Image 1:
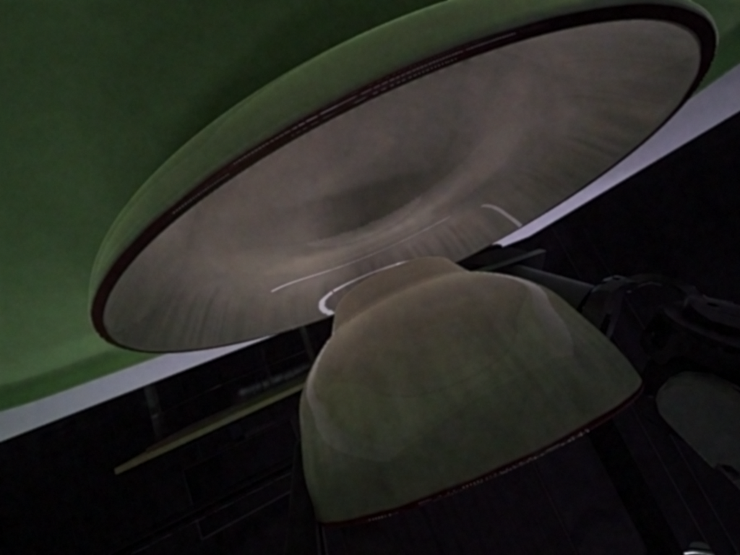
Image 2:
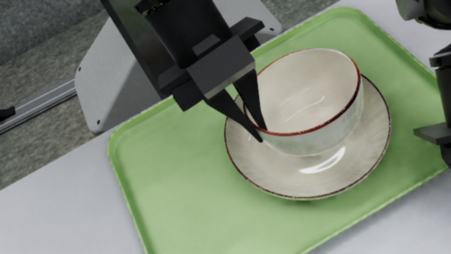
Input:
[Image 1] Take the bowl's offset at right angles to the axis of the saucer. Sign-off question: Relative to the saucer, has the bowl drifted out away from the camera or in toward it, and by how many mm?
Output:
Out away from the camera, 24 mm

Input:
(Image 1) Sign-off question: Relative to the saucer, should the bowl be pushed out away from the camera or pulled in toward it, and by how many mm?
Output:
In toward the camera, 24 mm

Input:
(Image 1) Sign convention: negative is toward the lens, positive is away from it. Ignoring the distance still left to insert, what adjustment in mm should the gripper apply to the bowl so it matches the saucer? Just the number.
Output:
-24

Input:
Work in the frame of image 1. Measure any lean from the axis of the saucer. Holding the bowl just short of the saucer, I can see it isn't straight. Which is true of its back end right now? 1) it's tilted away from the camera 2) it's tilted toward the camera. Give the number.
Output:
2

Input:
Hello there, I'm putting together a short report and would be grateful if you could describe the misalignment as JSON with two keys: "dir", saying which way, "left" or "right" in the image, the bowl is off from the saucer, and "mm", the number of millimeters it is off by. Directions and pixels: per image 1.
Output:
{"dir": "left", "mm": 7}

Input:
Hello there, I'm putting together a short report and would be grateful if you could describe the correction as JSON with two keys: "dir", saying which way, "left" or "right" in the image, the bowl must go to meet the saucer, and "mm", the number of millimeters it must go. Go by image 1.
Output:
{"dir": "right", "mm": 7}
